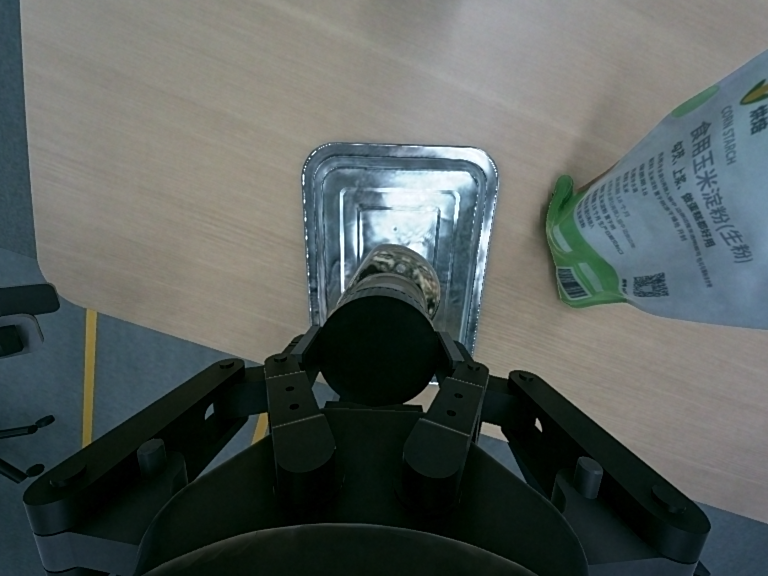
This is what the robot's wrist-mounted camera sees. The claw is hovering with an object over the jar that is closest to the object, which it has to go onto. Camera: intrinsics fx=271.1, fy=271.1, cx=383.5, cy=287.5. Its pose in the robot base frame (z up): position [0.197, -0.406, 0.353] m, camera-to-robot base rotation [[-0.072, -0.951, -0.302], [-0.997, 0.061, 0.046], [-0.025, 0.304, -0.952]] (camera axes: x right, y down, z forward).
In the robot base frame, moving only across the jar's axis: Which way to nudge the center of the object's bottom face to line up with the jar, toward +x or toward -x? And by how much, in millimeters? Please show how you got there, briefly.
Move to the right ≈ 3.3 mm, along [-0.13, -0.99, 0.00]
Move away from the viewer ≈ 3.3 mm, along [-0.99, 0.13, 0.00]
x: 3.3 × -0.13 + 3.3 × -0.99 = -3.7 mm
Answer: -x, 3.7 mm
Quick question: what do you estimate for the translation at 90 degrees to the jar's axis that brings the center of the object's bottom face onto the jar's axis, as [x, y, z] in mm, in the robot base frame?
[-3.8, -2.8, 0.0]
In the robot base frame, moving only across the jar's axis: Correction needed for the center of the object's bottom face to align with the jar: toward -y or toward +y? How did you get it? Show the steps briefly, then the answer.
Move to the right ≈ 3.3 mm, along [-0.13, -0.99, 0.00]
Move away from the viewer ≈ 3.3 mm, along [-0.99, 0.13, 0.00]
y: 3.3 × -0.99 + 3.3 × 0.13 = -2.8 mm
Answer: -y
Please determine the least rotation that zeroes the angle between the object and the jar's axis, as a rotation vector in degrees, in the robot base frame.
[-1, -5, 0]
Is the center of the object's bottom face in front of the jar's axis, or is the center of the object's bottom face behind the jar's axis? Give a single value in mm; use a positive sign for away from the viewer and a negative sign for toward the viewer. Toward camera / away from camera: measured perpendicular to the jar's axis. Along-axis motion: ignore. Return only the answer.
-3.3
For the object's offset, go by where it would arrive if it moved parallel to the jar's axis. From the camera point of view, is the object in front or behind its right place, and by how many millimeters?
In front, 3.3 mm
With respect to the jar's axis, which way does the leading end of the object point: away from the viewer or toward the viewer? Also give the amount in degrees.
away, 5°
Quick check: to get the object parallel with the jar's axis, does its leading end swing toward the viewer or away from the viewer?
toward
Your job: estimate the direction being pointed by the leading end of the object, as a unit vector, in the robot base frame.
[-0.08, 0.02, -1.00]
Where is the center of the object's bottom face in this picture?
(379, 339)
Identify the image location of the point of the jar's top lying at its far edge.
(383, 355)
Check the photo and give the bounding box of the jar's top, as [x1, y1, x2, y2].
[346, 282, 425, 355]
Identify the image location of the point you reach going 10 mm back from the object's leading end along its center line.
(378, 347)
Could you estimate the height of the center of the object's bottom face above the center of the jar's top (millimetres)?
33.6 mm
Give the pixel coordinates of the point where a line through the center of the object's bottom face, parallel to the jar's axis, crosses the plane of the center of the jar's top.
(381, 316)
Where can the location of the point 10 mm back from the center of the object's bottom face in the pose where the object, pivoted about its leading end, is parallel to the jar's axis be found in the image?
(378, 348)
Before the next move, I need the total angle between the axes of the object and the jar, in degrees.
5°
